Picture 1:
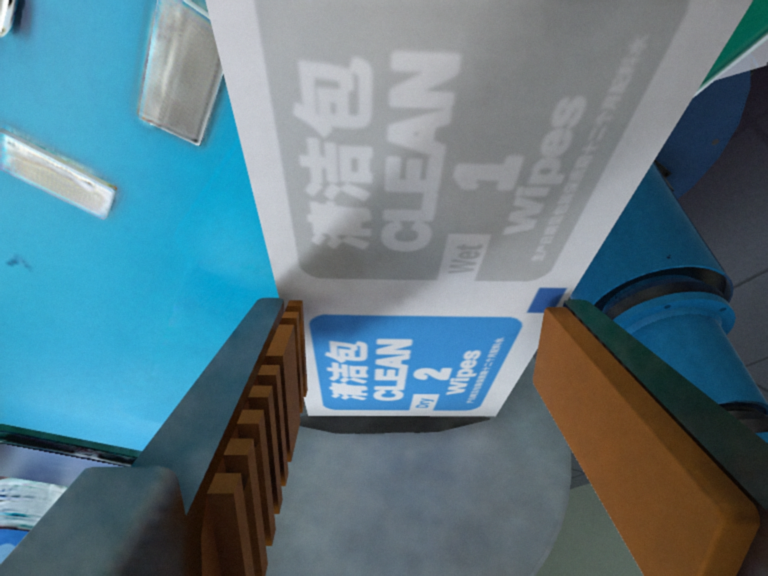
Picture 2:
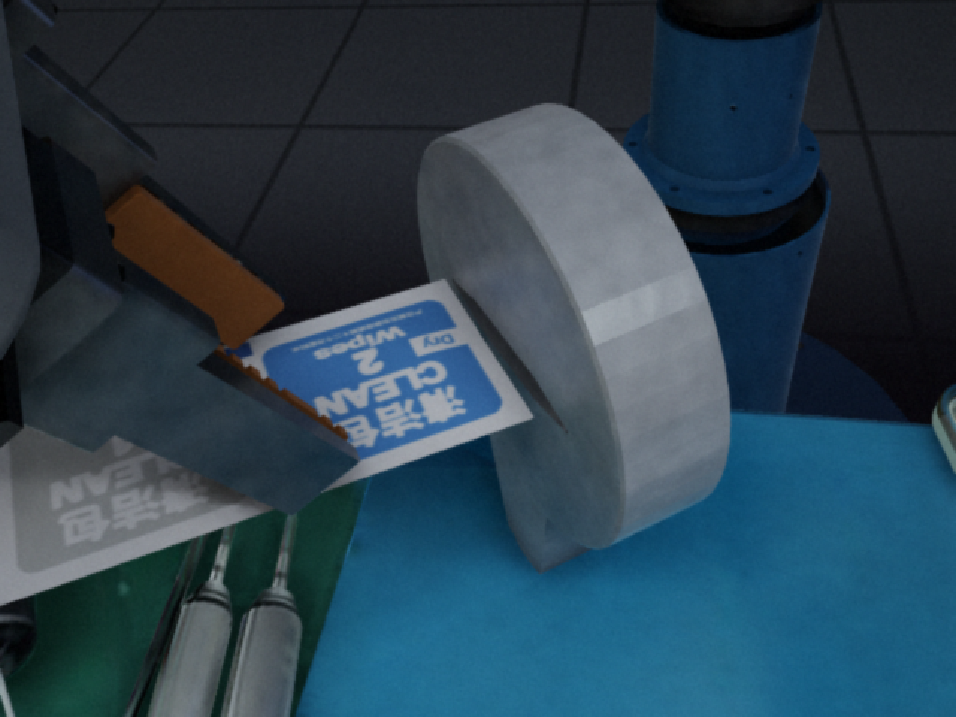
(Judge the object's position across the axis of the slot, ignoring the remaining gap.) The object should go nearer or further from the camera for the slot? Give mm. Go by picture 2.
Nearer, 2.4 mm.
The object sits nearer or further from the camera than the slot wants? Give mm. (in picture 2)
Further, 2.4 mm.
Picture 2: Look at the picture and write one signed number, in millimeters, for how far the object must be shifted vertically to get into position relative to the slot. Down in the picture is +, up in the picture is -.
+2.8 mm
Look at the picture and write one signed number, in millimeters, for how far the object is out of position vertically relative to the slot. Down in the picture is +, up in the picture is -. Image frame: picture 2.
-2.8 mm
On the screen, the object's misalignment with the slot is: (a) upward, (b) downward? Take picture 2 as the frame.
(a) upward
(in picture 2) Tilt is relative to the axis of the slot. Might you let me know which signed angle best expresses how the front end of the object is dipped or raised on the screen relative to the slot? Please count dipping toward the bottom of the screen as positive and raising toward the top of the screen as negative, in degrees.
+3.9°
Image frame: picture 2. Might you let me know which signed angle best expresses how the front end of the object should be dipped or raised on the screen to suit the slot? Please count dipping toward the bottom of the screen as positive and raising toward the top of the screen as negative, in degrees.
-3.9°
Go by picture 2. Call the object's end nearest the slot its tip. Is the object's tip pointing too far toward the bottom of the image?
Yes
